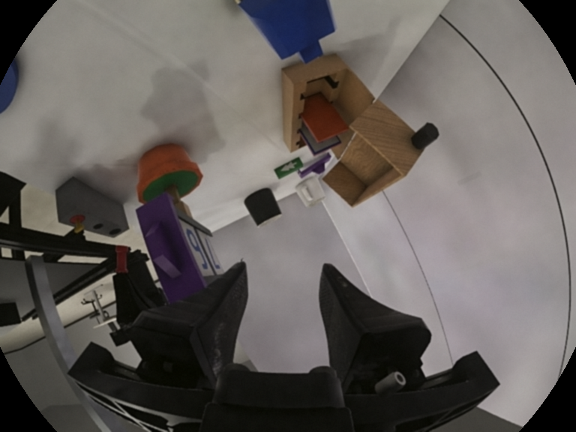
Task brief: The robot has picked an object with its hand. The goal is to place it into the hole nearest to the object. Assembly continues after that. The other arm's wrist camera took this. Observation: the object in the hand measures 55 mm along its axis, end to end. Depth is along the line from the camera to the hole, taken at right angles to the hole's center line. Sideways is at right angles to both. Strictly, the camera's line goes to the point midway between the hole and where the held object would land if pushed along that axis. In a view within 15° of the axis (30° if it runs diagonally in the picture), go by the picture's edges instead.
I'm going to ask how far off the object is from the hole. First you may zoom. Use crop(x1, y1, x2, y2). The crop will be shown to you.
crop(70, 200, 170, 300)
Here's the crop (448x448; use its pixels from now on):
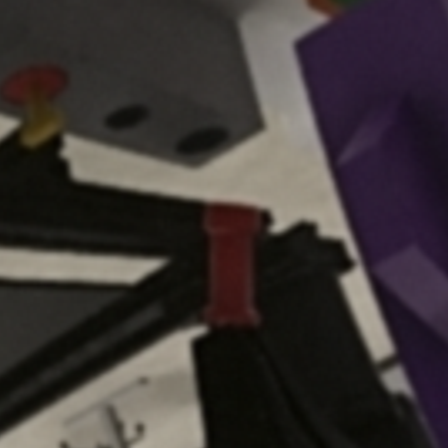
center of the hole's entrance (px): (202, 141)
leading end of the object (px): (233, 204)
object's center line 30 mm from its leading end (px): (231, 292)
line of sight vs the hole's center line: 69 degrees
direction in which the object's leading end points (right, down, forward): [-0.04, -0.98, 0.20]
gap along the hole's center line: 24.1 mm
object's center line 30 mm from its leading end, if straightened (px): (260, 286)
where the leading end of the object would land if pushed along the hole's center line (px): (214, 140)
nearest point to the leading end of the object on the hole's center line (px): (221, 206)

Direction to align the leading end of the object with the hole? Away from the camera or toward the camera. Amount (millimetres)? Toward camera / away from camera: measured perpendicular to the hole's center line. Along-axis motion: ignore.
Unclear from this view: somewhere between 10.0 mm toward and 4.0 mm away. A closer look or another angle would help.

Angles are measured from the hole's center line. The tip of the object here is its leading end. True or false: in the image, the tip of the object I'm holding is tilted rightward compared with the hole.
True

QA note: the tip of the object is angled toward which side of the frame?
Right

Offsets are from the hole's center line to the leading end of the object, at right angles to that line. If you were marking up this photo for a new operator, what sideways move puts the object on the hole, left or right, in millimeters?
Left, 4.3 mm
